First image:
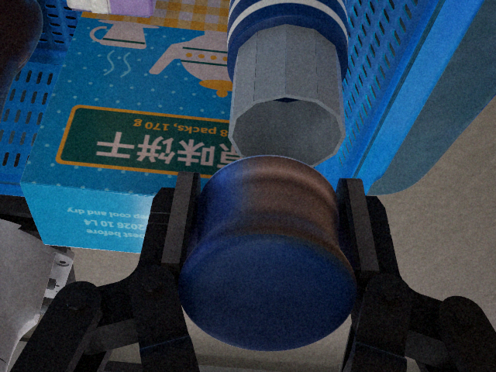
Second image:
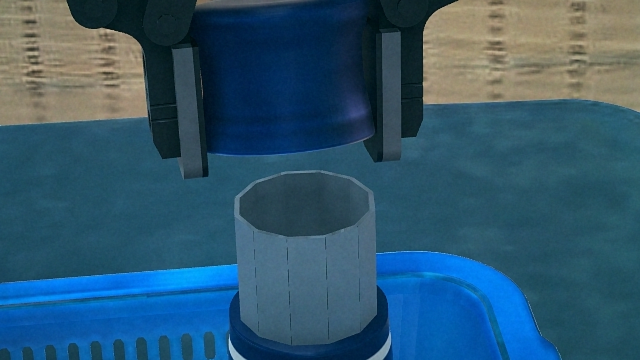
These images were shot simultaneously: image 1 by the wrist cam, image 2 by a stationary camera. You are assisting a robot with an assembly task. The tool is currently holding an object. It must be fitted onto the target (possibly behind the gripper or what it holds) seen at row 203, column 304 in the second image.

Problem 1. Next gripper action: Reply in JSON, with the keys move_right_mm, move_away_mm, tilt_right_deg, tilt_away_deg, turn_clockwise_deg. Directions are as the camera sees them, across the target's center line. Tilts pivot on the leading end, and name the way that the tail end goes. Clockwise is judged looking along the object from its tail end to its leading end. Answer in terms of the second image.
{"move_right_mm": 3.7, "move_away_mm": 10.6, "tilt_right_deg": 3, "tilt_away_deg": -18, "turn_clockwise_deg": 0}
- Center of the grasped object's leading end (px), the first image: (267, 213)
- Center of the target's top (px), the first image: (286, 136)
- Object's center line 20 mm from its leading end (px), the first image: (267, 255)
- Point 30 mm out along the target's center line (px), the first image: (286, 209)
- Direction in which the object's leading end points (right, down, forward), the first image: [0.04, -0.60, 0.80]
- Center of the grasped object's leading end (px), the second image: (288, 139)
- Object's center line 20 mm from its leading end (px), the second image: (281, 66)
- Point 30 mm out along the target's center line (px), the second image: (300, 107)
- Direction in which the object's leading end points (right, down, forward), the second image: [0.09, 0.98, 0.18]
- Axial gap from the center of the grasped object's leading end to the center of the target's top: 26 mm
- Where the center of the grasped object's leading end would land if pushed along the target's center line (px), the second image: (292, 222)
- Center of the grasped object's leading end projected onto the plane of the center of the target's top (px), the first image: (269, 153)
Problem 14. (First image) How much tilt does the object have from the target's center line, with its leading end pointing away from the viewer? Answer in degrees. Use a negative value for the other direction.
+17.9
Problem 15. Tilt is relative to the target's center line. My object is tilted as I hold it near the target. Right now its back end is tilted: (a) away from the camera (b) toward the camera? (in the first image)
b
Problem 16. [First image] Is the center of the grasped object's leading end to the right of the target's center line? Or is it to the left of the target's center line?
Left
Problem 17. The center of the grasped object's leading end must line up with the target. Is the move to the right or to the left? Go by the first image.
Right
